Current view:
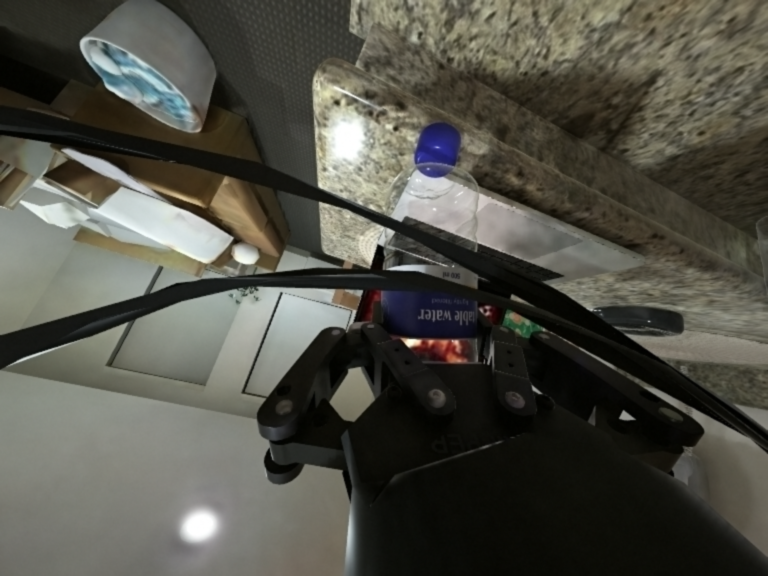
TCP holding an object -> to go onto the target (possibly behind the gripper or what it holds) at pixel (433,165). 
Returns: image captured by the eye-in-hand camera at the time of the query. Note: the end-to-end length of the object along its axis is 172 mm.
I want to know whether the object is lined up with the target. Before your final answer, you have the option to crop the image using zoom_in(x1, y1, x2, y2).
zoom_in(350, 120, 530, 300)
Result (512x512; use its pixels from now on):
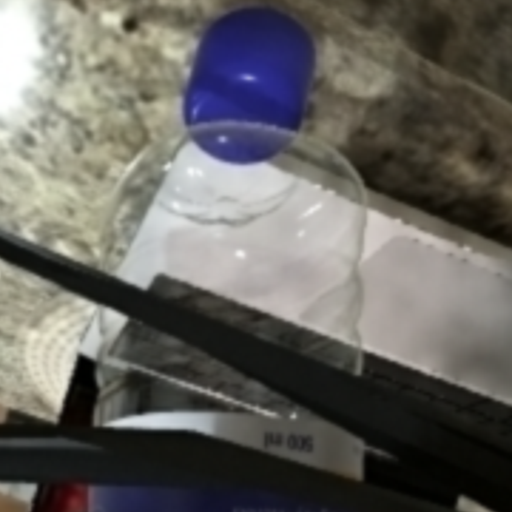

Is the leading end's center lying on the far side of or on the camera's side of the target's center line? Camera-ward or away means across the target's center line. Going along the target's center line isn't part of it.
far side

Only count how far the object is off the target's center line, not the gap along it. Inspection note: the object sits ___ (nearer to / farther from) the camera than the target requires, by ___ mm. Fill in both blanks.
Farther from, 5.4 mm

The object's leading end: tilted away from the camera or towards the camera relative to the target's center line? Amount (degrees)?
towards, 9.6 degrees

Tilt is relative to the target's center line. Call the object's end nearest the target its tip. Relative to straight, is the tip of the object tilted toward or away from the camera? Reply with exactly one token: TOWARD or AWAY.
TOWARD

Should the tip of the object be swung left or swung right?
It should be swung right.

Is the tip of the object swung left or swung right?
It's swung left.
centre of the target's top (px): (238, 128)
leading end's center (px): (226, 182)
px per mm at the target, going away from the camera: 3.2
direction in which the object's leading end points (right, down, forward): [0.04, -1.00, 0.08]
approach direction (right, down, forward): [0.26, -0.94, 0.23]
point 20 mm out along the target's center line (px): (220, 193)
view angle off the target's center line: 46.2 degrees
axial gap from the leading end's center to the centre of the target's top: 11.8 mm
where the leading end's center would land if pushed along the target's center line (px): (235, 144)
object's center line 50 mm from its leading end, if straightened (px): (180, 355)
